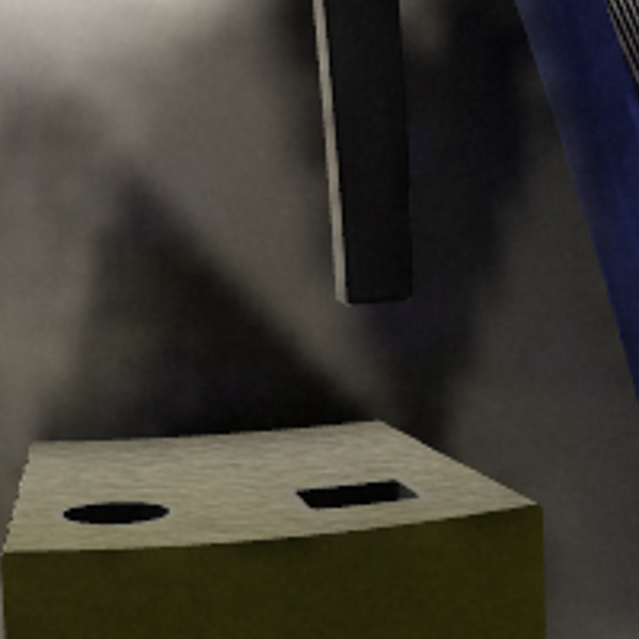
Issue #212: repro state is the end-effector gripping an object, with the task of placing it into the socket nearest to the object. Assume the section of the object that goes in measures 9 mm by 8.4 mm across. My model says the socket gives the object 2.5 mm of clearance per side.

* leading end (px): (374, 301)
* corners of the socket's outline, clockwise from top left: (293, 490), (396, 479), (422, 497), (311, 510)
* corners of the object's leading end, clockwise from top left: (335, 302), (400, 296), (415, 299), (347, 306)
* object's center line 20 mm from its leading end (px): (365, 146)
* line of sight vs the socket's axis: 78°
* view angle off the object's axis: 86°
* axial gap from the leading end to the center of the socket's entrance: 26 mm
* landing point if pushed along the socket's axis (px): (384, 497)
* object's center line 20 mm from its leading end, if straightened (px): (364, 146)
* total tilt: 1°
